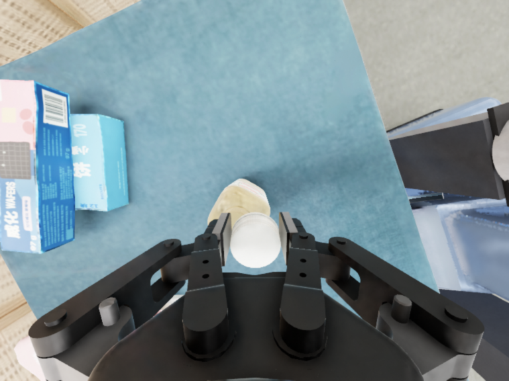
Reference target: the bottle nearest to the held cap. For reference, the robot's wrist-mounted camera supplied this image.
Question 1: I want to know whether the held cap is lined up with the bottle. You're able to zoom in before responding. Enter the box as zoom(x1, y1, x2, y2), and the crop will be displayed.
zoom(190, 160, 340, 310)
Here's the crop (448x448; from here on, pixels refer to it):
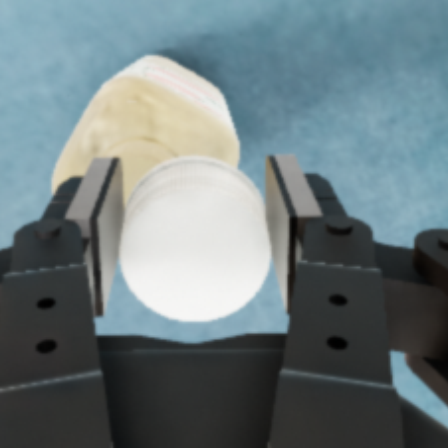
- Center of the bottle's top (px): (132, 205)
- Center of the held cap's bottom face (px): (194, 221)
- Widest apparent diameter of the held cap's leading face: 142 px
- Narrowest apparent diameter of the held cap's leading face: 129 px
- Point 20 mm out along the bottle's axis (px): (124, 228)
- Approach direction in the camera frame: [0.01, -0.11, 0.99]
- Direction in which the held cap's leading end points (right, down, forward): [0.00, -0.25, 0.97]
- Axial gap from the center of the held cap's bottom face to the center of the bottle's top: 15 mm
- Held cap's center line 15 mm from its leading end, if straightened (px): (194, 241)
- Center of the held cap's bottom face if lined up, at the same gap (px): (127, 222)
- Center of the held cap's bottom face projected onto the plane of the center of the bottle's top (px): (195, 205)

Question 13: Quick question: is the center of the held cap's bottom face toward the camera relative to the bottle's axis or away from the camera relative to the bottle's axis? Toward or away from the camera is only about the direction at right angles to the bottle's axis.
Toward

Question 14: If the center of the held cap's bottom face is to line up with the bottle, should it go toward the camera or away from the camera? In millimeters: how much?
Away, 3 mm

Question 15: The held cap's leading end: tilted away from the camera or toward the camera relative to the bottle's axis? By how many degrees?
Toward, 8°

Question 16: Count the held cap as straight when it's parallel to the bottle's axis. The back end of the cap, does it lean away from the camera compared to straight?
Yes
